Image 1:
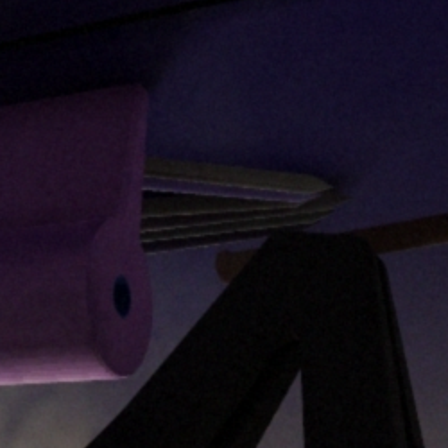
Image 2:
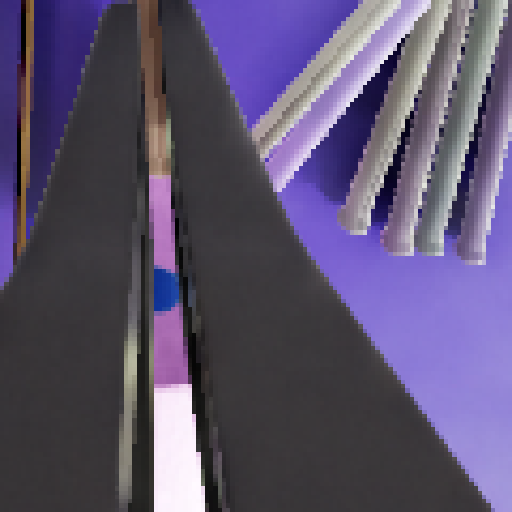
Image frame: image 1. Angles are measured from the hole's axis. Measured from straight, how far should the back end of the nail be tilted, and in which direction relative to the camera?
8°, away from the camera

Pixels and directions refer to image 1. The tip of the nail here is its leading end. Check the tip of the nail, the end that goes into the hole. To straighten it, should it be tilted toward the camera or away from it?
Toward the camera

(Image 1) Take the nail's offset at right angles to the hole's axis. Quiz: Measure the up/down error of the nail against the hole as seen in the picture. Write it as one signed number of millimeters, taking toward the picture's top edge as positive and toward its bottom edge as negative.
+2.9 mm

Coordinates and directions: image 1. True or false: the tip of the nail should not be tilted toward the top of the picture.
False

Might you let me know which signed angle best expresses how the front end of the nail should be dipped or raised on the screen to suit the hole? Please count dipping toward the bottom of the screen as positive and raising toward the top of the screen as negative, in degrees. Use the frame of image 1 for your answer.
-4°
